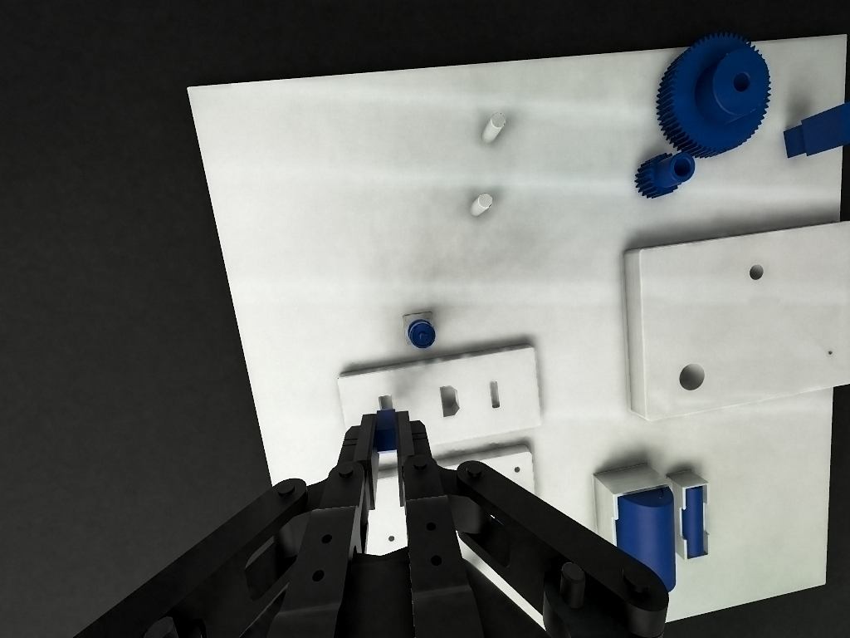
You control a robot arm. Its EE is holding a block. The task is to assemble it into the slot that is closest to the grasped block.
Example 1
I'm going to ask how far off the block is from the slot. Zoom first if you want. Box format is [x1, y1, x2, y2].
[340, 360, 450, 470]
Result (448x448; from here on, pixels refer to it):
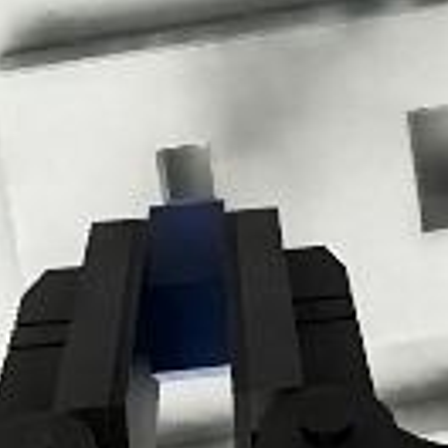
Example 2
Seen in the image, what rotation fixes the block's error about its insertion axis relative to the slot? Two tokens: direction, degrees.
anticlockwise 4
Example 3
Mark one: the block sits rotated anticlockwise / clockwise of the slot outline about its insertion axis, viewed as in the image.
clockwise
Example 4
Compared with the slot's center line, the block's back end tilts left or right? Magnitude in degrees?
left, 1°
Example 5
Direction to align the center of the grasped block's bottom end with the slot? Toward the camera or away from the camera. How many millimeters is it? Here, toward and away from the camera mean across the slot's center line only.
toward, 1.8 mm
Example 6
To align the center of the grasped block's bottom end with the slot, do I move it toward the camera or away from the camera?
toward
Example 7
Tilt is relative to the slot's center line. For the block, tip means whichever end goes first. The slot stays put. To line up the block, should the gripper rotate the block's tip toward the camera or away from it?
Rotate the tip 12° toward the camera.
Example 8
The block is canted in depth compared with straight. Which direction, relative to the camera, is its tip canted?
Away from the camera
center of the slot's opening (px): (191, 211)
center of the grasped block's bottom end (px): (194, 268)
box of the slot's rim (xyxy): [154, 141, 228, 279]
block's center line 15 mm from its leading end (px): (191, 299)
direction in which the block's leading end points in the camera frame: [-0.09, 0.09, 0.99]
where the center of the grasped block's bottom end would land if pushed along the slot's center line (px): (196, 223)
